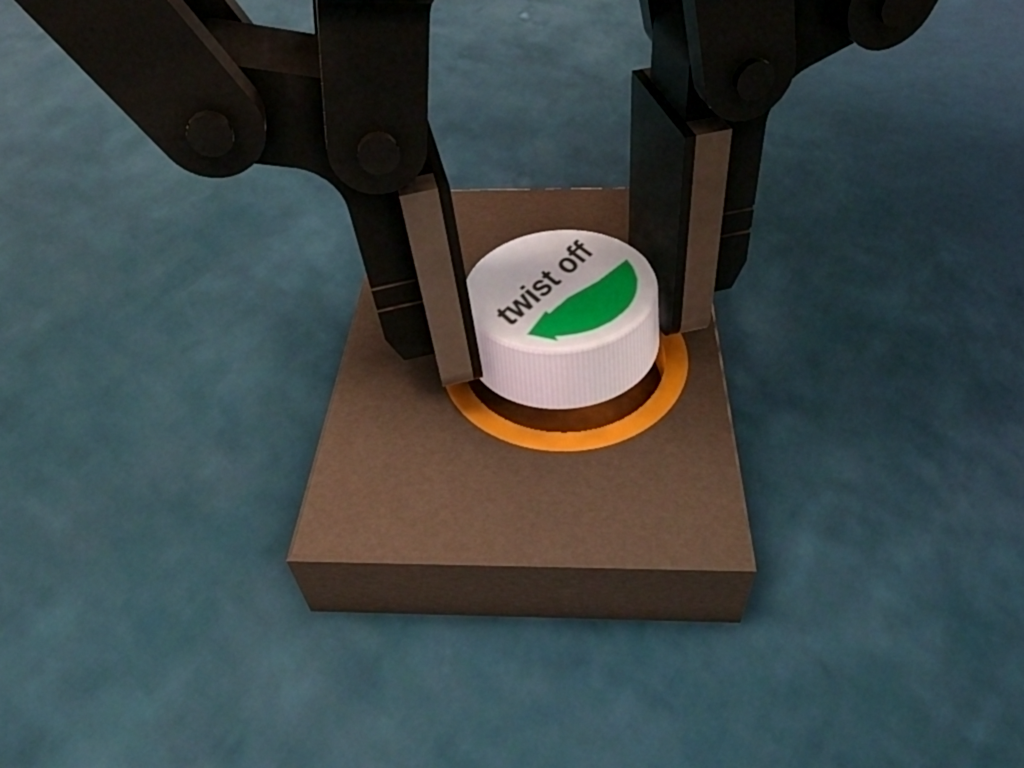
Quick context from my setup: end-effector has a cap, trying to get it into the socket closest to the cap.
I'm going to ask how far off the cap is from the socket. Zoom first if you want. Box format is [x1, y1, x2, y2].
[270, 150, 700, 580]
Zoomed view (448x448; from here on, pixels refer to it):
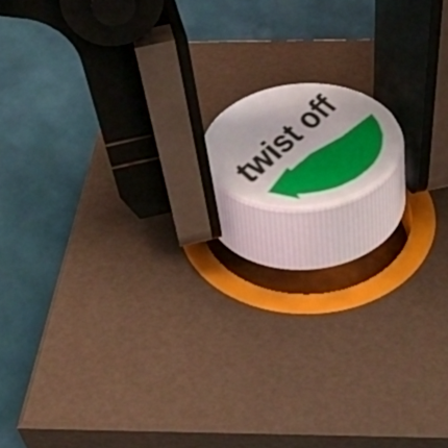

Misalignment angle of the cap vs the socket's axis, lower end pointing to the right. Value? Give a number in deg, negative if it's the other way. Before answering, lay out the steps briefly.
Lower end at (304,198)
10 mm back along its center line: (301,151)
If it were straight, that would be at (304,153)
The difference has a component of 2.5 px to the left
At about 6.32 px/mm, that's 2.5 / 6.32 = 0.4 mm
Its back end leans asin(0.4 / 10) = 2° that way, so its lower end points to the right
Answer: 2

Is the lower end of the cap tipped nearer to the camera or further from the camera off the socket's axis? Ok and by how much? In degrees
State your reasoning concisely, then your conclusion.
If it were straight, the cap would be seen about 46° from end-on
It's seen about 48° from end-on
Its back end leans 48 - 46 = 2° further from the camera, so its lower end points nearer to the camera
Answer: 2° nearer

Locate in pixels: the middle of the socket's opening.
(305,213)

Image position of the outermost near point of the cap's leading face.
(305,270)

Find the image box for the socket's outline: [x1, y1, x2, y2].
[202, 144, 412, 294]

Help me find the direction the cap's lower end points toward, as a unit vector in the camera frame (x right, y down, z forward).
[0.09, 0.71, 0.70]

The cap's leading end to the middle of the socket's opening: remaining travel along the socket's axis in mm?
3.5 mm

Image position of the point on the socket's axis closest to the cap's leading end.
(305,198)

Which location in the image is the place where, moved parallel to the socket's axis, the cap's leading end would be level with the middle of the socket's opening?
(305,213)
